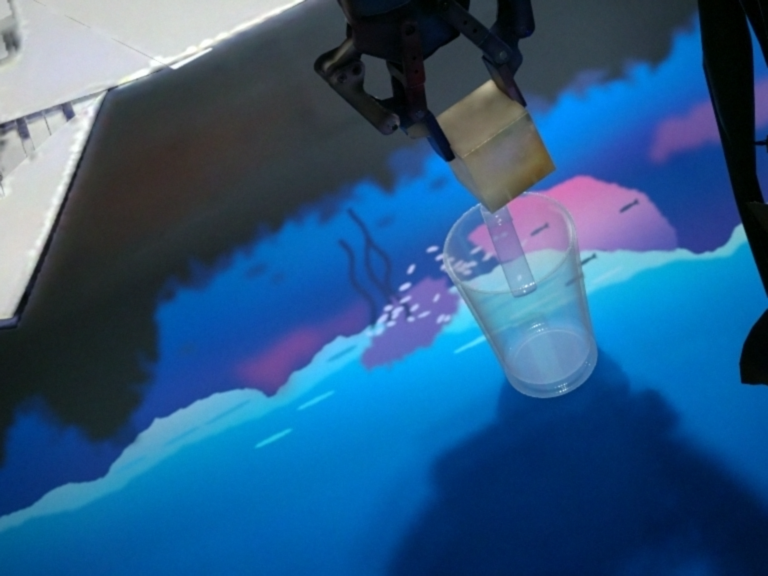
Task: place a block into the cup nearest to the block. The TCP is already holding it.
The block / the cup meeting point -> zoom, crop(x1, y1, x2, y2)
crop(400, 90, 670, 360)
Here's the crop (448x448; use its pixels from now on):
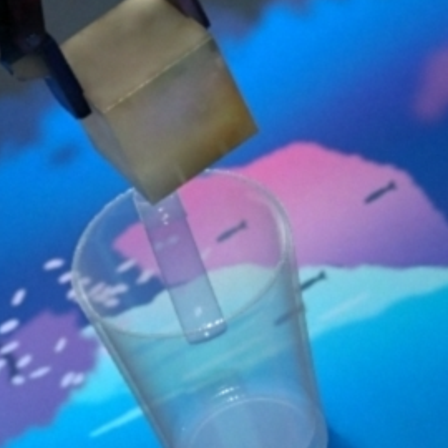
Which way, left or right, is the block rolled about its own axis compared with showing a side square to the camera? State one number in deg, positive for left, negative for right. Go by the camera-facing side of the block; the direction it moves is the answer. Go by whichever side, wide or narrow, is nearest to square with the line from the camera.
-12.4
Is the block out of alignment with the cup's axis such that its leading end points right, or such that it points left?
Right
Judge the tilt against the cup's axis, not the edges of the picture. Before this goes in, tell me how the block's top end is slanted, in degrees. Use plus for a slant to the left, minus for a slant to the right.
+6.3°
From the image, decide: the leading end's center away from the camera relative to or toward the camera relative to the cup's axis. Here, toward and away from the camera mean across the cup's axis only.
Toward
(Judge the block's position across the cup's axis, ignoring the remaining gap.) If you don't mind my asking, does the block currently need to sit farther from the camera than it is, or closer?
farther
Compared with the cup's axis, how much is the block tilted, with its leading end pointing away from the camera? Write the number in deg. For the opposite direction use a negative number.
-5.4
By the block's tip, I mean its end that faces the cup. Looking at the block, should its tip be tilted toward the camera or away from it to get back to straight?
away
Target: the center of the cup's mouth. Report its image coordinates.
(179, 250)
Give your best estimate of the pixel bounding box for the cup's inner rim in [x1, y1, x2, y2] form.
[76, 172, 285, 332]
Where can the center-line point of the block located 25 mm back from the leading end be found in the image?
(152, 94)
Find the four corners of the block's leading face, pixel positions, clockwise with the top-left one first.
(93, 149), (198, 76), (261, 131), (153, 207)
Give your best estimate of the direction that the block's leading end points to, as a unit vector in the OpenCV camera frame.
[0.40, 0.67, 0.62]
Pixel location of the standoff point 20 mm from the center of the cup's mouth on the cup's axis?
(167, 217)
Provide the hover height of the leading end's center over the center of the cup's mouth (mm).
64.4 mm
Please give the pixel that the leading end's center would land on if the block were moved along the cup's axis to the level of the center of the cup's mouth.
(215, 252)
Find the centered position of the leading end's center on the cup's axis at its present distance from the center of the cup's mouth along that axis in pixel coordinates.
(139, 139)
